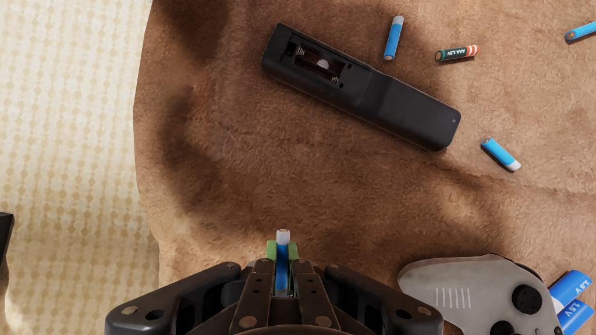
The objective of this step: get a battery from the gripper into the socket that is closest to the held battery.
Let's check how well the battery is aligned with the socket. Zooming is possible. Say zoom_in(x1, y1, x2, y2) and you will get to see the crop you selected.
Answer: zoom_in(220, 230, 320, 330)
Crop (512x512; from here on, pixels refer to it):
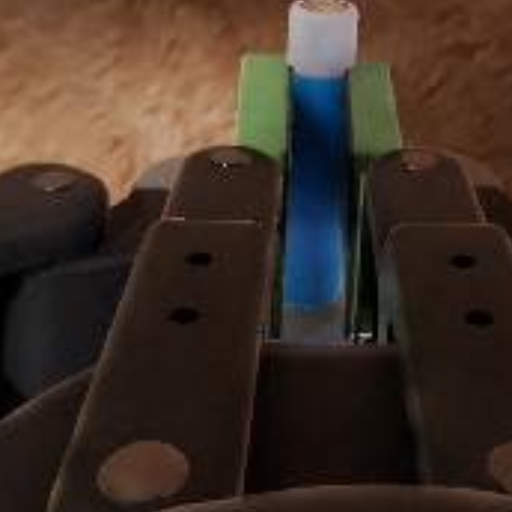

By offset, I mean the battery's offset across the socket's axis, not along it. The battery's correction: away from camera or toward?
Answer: Toward the camera.

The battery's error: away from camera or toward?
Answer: Away from the camera.

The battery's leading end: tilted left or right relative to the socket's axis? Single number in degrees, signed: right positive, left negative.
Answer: 1

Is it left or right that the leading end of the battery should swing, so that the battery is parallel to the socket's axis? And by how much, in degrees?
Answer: left, 1°
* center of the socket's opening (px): [305, 316]
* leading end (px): [306, 298]
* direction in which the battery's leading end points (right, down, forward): [-0.06, 1.00, -0.02]
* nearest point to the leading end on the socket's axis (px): [306, 309]
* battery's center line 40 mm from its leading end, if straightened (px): [327, 34]
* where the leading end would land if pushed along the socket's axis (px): [306, 304]
